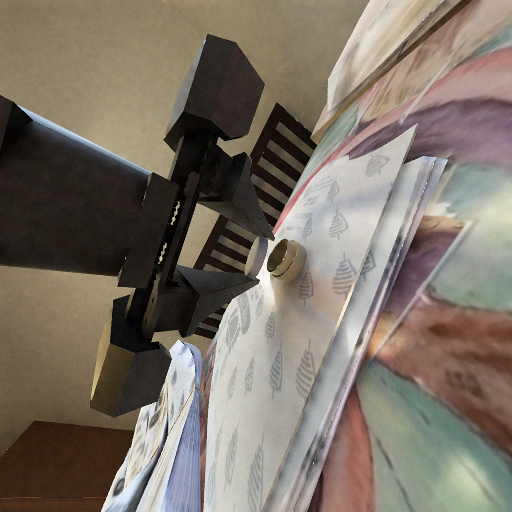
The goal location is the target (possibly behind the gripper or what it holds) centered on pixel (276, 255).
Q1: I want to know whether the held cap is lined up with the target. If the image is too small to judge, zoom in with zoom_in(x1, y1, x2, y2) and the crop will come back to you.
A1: zoom_in(220, 220, 320, 320)
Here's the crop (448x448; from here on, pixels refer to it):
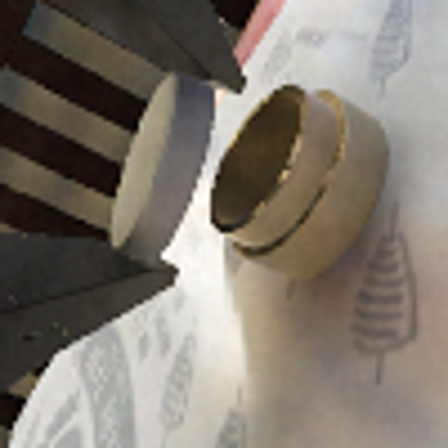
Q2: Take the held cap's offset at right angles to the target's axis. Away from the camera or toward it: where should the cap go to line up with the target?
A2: Toward it
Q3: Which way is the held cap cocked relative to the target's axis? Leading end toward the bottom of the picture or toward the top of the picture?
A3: up
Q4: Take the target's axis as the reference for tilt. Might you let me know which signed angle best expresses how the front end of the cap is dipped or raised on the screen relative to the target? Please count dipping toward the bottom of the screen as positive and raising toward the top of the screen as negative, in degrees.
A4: -8.3°
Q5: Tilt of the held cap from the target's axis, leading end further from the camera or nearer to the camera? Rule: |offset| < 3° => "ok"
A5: nearer
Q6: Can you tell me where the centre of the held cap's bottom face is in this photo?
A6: (178, 172)
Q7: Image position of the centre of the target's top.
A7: (254, 157)
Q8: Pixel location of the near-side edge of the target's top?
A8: (289, 172)
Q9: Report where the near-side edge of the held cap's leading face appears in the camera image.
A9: (197, 188)
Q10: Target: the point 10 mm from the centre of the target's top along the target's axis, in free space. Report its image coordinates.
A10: (213, 135)
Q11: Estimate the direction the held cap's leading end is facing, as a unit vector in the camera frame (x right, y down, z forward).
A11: [0.93, 0.32, 0.18]
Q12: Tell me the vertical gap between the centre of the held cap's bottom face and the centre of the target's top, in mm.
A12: 10.5
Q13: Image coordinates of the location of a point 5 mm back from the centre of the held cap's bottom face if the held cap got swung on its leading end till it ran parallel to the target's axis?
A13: (158, 162)
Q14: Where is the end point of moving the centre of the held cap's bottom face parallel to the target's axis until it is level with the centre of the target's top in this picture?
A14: (220, 193)
